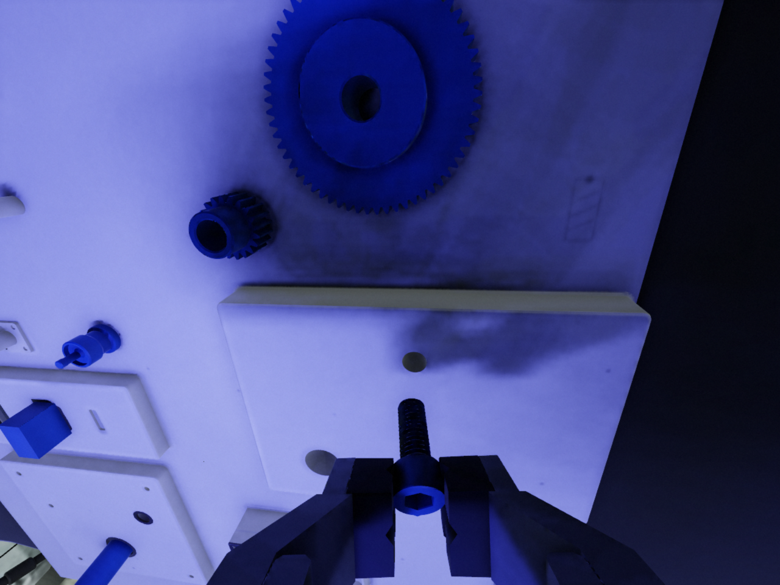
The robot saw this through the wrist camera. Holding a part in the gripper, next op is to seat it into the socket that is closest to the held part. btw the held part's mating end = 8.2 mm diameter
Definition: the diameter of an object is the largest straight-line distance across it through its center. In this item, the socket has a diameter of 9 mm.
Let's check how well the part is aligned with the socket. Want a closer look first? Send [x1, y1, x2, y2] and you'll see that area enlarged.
[320, 320, 530, 530]
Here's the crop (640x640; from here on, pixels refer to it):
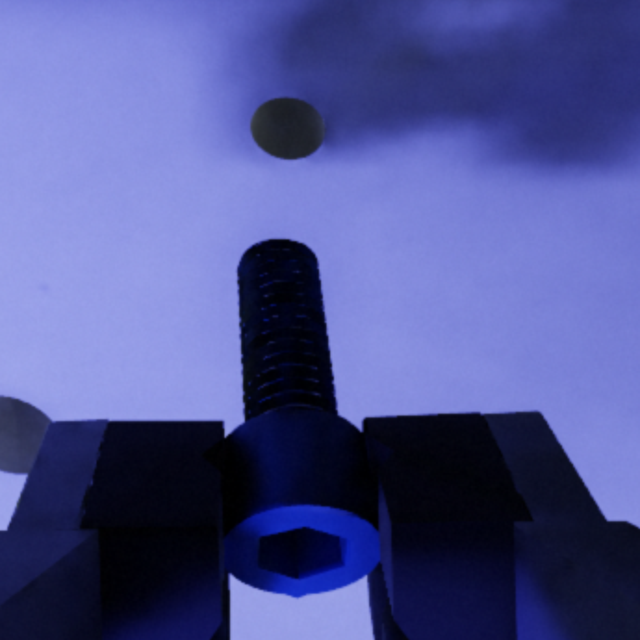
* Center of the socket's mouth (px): (287, 129)
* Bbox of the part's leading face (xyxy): [236, 234, 318, 290]
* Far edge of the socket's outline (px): (284, 159)
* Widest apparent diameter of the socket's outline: 74 px
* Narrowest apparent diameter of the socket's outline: 61 px
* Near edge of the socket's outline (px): (291, 98)
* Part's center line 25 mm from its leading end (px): (296, 513)
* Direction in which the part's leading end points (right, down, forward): [0.00, -0.50, 0.87]
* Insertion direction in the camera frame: [0.14, -0.40, 0.90]
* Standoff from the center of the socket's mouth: 22.6 mm
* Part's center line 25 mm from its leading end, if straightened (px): (251, 491)
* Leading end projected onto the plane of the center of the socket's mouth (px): (292, 129)

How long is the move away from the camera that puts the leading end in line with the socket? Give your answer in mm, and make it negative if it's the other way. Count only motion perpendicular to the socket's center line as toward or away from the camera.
0.0

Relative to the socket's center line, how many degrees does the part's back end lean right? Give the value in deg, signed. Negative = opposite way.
9

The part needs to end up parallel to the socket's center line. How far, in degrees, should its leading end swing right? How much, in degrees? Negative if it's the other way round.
9

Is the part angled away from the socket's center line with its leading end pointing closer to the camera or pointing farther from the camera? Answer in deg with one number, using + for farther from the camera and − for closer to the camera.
-5

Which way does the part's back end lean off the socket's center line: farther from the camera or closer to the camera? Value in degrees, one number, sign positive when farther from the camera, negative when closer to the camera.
5
